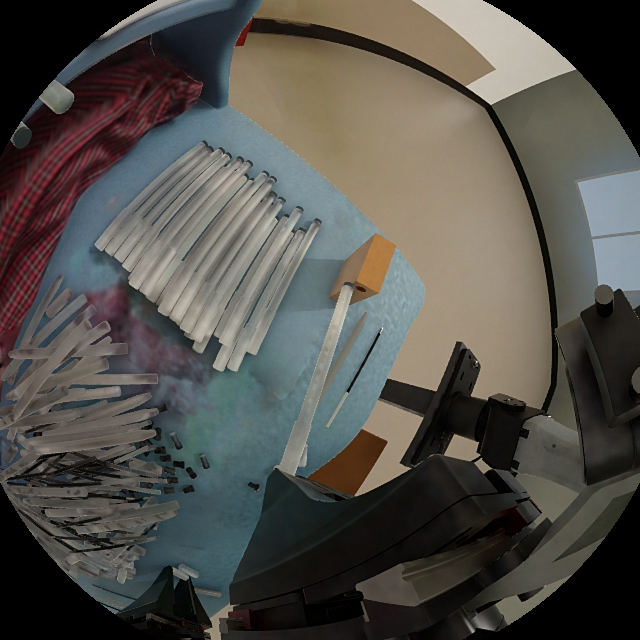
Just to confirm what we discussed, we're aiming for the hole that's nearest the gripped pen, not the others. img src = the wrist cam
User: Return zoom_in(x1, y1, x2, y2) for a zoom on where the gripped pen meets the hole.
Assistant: zoom_in(290, 240, 390, 340)
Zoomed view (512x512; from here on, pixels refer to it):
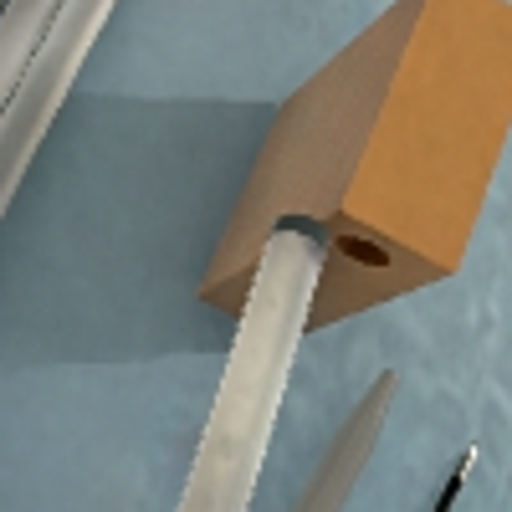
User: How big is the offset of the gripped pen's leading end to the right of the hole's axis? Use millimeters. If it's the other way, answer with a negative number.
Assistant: -9.7
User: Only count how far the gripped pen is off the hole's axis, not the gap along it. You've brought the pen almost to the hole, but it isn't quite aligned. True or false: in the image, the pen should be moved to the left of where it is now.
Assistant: False
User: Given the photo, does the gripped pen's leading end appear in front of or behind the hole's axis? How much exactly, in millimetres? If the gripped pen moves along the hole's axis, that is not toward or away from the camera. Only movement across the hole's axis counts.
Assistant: 6.2 mm in front
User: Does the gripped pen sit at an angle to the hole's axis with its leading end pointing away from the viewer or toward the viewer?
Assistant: Away
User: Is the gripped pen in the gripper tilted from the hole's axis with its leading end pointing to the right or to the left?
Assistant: Left
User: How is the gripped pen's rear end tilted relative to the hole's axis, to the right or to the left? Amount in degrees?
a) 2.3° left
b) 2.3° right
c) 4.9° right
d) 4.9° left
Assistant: c
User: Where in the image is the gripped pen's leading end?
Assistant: (302,227)
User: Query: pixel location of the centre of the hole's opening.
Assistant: (362,251)
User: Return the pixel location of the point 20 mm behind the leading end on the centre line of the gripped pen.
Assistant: (266,340)
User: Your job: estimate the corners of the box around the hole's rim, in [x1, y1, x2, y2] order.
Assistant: [334, 235, 390, 266]
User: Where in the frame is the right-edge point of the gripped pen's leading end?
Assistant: (330,237)
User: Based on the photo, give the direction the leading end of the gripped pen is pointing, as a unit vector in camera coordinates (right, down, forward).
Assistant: [0.30, -0.85, 0.42]
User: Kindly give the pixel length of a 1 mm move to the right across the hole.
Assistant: 6.6
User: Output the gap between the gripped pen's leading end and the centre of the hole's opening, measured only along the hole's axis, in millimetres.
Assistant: 2.7
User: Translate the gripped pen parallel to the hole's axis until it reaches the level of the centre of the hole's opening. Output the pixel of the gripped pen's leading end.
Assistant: (309,212)
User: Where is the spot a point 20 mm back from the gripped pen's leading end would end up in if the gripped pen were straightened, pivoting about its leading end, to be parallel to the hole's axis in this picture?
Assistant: (251,348)
